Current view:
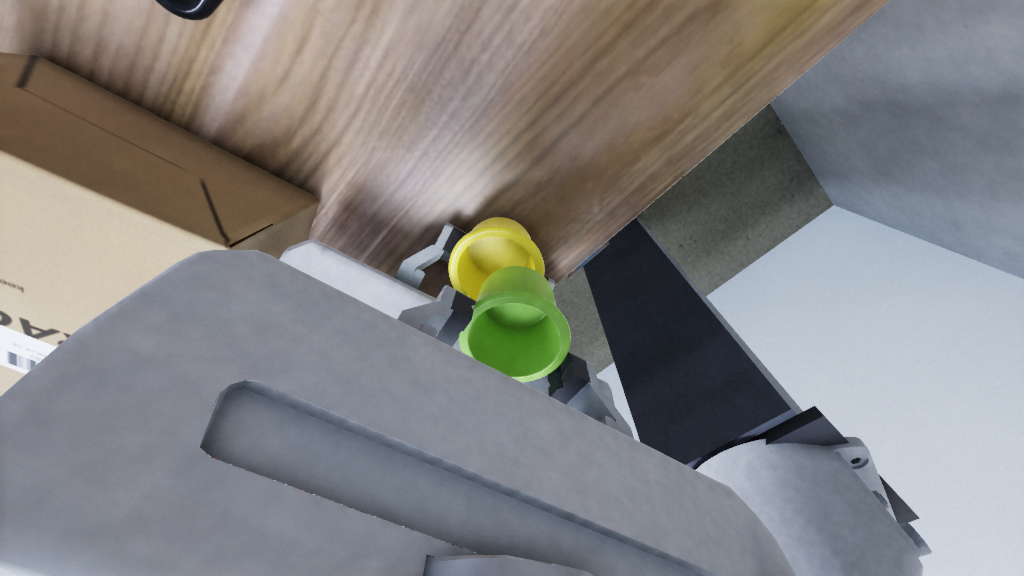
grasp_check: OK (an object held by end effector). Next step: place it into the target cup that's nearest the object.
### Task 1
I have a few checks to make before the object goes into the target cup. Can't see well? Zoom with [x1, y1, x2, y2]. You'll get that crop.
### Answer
[360, 160, 590, 390]
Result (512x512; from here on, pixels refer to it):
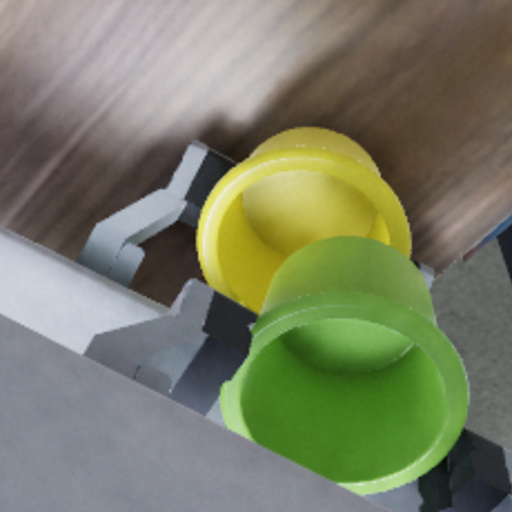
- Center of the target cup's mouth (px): x=303, y=252
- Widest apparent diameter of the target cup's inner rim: 175 px
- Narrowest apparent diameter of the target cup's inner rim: 153 px
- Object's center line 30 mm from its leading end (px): x=344, y=384
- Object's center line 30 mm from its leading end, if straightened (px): x=347, y=382
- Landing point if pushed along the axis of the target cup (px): x=349, y=272
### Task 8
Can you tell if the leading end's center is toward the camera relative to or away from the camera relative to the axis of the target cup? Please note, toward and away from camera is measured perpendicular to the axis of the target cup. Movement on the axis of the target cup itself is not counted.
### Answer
Away
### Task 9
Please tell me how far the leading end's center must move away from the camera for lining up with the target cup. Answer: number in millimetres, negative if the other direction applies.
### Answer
-5.0
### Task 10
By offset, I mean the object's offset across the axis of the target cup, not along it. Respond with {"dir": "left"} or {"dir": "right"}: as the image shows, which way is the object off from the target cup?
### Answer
{"dir": "right"}
